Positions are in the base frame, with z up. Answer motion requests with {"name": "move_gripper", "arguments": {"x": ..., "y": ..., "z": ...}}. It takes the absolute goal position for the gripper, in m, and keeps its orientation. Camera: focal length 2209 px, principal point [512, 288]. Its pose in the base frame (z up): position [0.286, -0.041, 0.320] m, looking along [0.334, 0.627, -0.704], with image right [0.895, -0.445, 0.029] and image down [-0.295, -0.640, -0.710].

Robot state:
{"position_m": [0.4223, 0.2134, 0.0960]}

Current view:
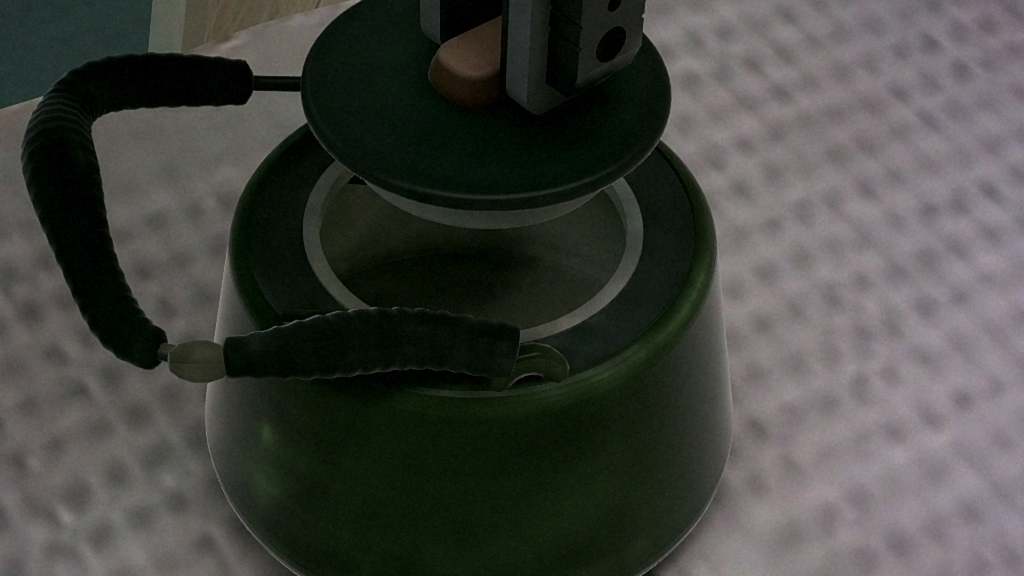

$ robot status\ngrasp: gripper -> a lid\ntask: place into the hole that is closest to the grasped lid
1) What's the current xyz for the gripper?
[0.4223, 0.2134, 0.0960]

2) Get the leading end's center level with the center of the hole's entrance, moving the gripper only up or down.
{"name": "move_gripper", "arguments": {"x": 0.4223, "y": 0.2134, "z": 0.0791}}

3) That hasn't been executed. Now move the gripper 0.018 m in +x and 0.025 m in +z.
{"name": "move_gripper", "arguments": {"x": 0.4403, "y": 0.2134, "z": 0.1210}}
